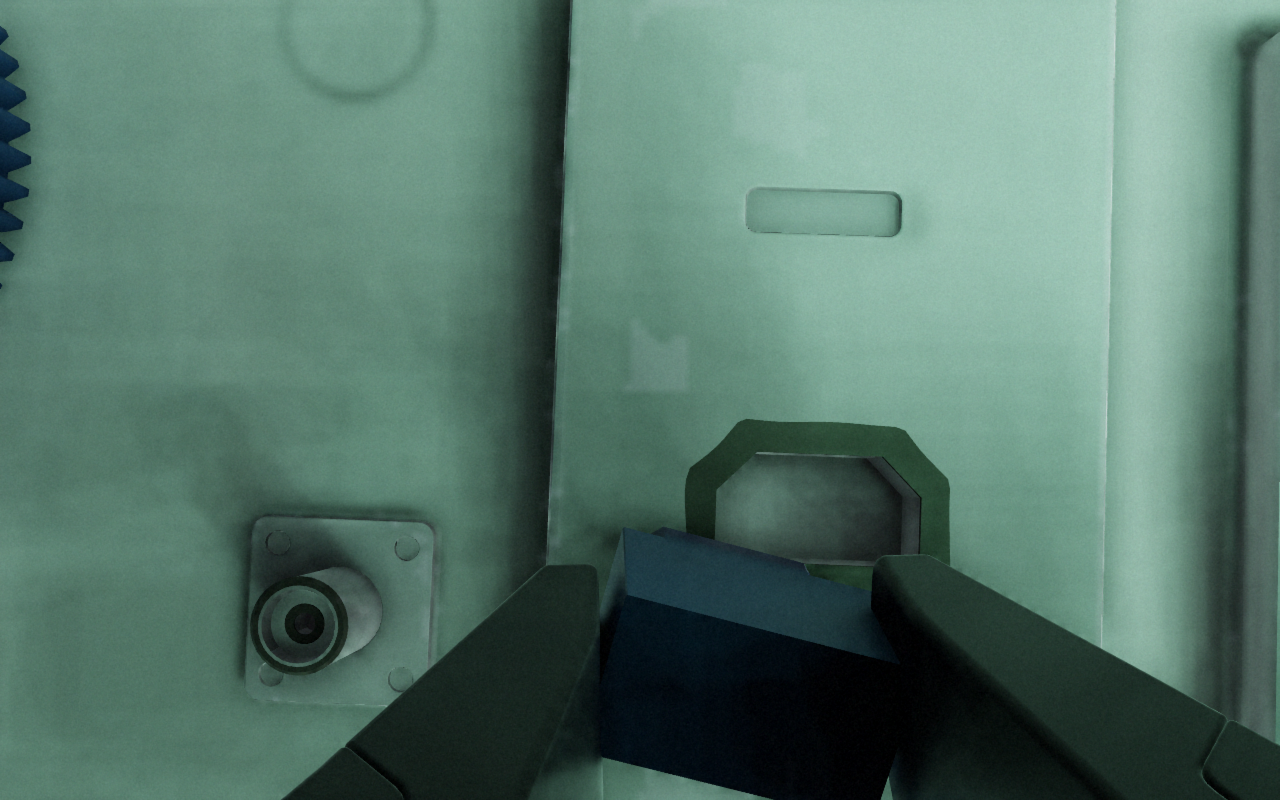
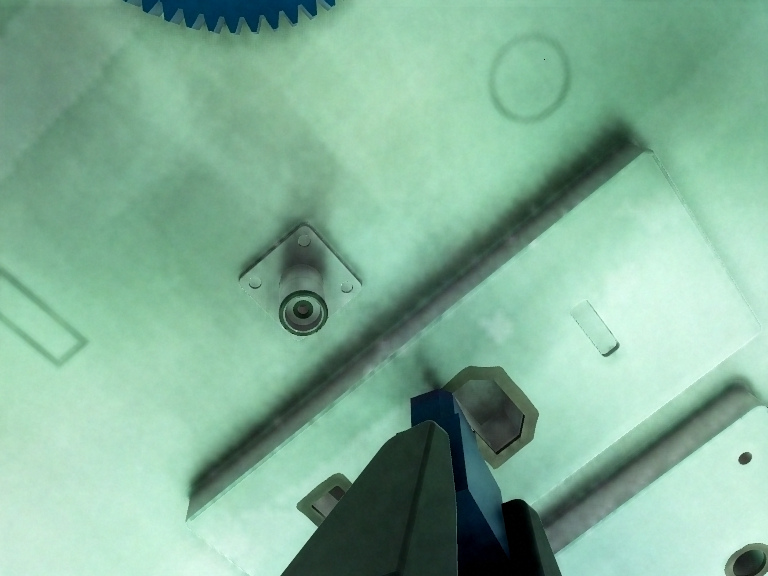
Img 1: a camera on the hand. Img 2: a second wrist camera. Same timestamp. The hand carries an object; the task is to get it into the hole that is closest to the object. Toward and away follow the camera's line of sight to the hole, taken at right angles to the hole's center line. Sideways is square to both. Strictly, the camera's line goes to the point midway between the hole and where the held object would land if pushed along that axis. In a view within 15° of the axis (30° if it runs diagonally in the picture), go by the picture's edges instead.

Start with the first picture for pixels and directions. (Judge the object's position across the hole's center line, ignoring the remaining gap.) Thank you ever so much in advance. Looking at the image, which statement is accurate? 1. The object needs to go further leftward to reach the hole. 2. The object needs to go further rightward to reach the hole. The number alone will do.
2
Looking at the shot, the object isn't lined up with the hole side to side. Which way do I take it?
Right
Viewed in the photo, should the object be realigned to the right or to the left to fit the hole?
Right
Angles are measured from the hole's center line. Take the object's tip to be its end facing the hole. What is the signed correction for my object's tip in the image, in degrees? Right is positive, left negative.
3°
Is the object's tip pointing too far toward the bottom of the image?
No
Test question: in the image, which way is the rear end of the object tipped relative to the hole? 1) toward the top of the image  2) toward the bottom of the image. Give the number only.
2
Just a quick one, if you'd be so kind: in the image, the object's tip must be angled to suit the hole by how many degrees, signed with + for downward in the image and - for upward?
+15°
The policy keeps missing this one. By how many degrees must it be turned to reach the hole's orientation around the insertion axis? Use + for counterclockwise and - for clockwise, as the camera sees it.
11°
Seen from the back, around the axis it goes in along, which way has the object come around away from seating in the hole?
Clockwise
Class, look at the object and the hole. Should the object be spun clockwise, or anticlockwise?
anticlockwise
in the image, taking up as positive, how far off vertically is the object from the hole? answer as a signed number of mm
-6.6 mm
